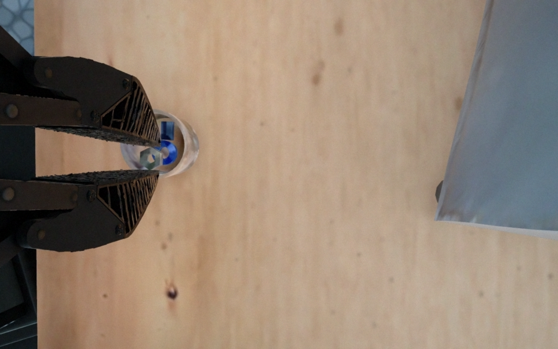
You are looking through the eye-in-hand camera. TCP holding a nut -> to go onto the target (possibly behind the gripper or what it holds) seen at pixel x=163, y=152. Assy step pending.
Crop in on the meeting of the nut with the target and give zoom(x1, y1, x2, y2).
zoom(110, 110, 210, 210)
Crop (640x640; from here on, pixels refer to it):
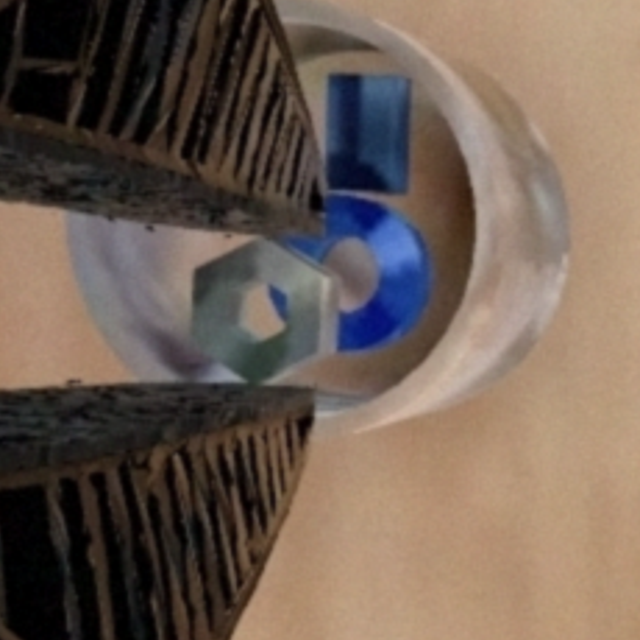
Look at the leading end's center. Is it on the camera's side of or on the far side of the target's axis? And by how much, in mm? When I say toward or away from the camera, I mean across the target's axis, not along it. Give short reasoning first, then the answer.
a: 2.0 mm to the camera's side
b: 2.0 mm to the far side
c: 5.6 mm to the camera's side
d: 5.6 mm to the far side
Leading end at [276, 311], target at [341, 273]
Gap along the axis ≈ 26.7 mm
Pushed straight on, it lands at [389, 321]
Its miss has a component of 53.2 px towards the camera
Scale that way ≈ 9.54 px/mm
Offset = 53.2 / 9.54 = 5.6 mm
Answer: c
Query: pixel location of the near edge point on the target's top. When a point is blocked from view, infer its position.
[417, 281]
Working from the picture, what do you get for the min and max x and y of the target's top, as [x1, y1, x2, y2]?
[266, 195, 416, 351]
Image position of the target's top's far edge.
[265, 264]
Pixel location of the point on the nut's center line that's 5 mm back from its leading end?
[256, 310]
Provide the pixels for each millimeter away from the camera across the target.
9.5
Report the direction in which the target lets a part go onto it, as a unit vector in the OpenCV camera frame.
[0.07, -0.01, 1.00]
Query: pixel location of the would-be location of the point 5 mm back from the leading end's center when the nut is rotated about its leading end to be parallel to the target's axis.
[251, 308]
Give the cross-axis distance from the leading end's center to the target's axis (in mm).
7.1
